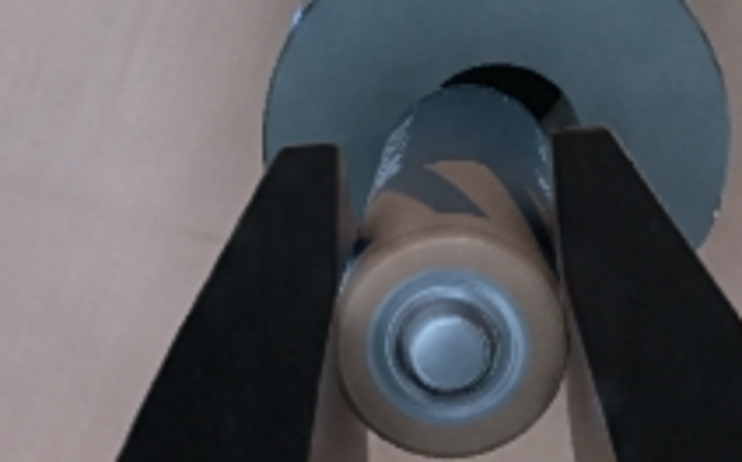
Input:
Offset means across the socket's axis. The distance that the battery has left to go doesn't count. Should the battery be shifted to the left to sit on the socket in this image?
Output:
No

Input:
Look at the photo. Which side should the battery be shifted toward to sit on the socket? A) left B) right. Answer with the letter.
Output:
B

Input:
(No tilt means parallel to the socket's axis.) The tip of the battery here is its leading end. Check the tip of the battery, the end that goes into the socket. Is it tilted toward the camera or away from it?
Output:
Away from it

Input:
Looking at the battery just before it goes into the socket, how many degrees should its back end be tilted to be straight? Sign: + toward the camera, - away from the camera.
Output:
-5°
